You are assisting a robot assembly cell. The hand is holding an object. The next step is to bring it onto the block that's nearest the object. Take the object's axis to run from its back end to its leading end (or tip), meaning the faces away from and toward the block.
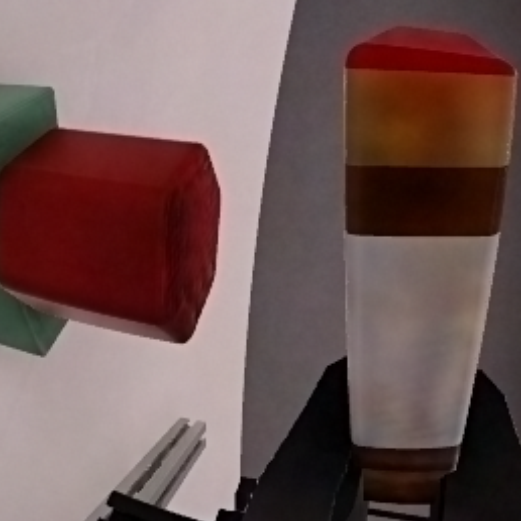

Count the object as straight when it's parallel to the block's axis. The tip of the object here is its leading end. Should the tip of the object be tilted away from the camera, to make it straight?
No
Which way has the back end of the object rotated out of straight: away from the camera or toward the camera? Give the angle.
Toward the camera, 11°
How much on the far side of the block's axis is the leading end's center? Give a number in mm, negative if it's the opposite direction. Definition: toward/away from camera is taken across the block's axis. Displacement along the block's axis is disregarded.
-18.3
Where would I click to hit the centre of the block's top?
(198, 244)
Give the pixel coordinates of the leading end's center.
(368, 261)
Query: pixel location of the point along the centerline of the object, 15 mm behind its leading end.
(457, 268)
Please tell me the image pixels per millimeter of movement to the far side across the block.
1.3
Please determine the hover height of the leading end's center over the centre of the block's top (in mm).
34.9 mm
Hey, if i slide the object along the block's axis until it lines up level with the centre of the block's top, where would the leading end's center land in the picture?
(169, 237)
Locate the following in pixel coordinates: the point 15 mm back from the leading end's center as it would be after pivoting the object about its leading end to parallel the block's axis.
(454, 268)
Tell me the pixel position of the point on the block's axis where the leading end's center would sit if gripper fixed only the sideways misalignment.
(361, 264)
